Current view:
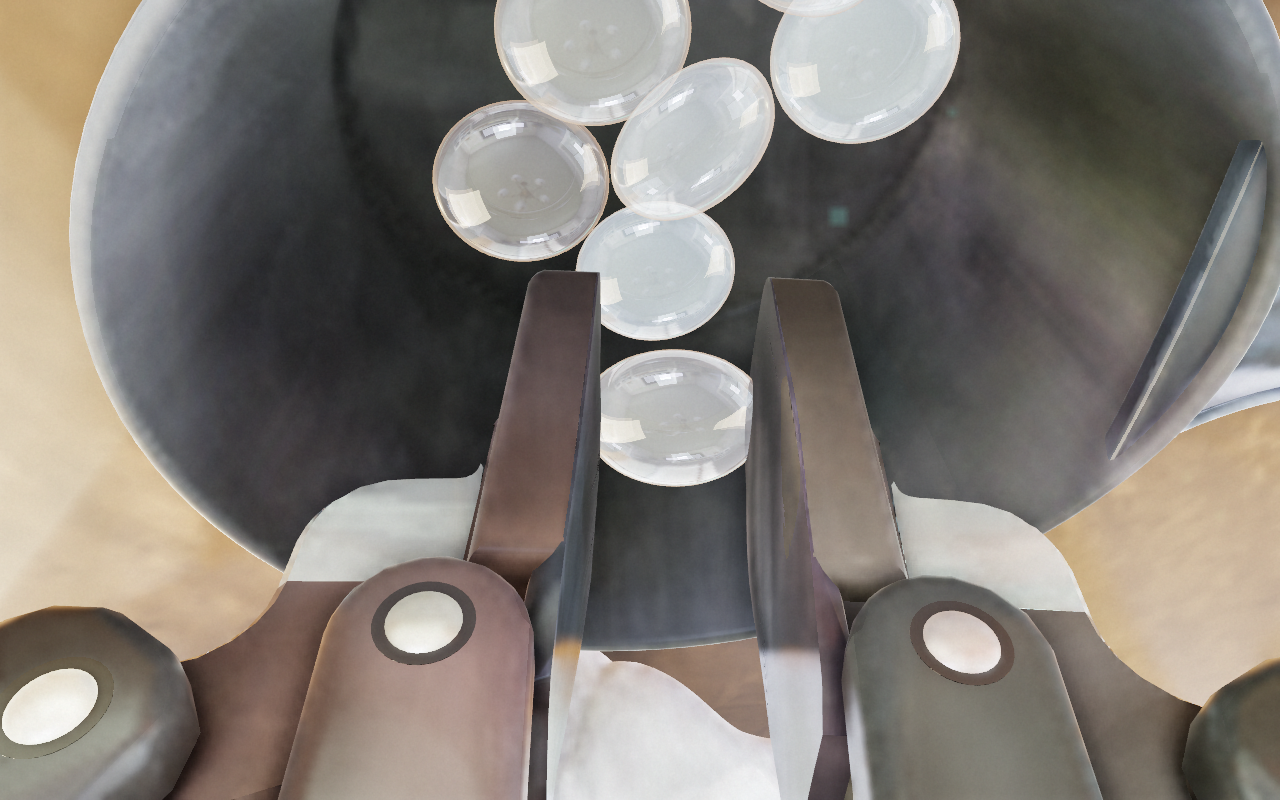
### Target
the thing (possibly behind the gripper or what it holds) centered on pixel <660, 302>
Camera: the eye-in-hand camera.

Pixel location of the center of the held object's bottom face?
(674, 392)
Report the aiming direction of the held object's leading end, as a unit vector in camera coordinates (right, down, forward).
[0.03, -0.81, 0.58]
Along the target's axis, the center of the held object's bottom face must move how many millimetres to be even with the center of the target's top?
14.5 mm
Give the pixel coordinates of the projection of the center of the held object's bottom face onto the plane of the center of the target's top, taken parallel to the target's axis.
(660, 303)
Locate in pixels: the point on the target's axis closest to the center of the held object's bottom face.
(674, 391)
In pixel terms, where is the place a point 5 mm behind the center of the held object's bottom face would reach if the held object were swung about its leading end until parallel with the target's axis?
(679, 427)
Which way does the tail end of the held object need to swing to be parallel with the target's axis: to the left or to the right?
right
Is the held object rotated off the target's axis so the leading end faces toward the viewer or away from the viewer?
toward
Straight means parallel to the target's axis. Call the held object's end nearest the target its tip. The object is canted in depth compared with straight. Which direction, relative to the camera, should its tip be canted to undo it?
Away from the camera
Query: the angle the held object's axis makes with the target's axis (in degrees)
11
